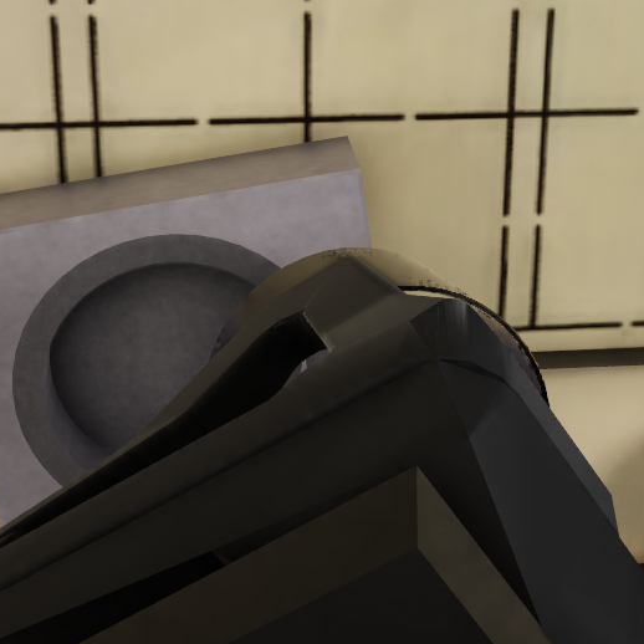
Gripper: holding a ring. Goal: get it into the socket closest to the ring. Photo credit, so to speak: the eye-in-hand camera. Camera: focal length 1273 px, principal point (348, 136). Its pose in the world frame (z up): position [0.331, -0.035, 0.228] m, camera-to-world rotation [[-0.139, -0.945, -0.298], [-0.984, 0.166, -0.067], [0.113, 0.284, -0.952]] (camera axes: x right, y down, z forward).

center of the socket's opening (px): (176, 384)
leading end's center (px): (348, 391)
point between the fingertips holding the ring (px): (421, 408)
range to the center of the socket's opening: 23.2 cm
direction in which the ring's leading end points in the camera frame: [-0.29, -0.13, 0.95]
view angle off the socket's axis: 27°
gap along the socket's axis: 38 mm
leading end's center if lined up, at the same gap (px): (172, 502)
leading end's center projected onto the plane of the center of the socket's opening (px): (324, 290)
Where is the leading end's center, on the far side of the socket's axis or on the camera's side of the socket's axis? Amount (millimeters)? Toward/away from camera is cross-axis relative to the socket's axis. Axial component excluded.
15 mm to the camera's side
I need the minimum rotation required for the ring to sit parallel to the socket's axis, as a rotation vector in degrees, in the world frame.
[-11, -7, 0]
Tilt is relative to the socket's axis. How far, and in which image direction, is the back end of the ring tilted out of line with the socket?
11° to the right
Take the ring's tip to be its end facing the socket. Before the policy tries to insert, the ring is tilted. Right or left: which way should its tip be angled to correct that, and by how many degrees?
Right, 11 degrees
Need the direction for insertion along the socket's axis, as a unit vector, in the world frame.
[0.00, 0.00, -1.00]
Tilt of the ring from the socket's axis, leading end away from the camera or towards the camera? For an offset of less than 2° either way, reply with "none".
away
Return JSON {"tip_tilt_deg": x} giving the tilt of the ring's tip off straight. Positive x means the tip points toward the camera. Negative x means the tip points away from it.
{"tip_tilt_deg": -8}
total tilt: 13°
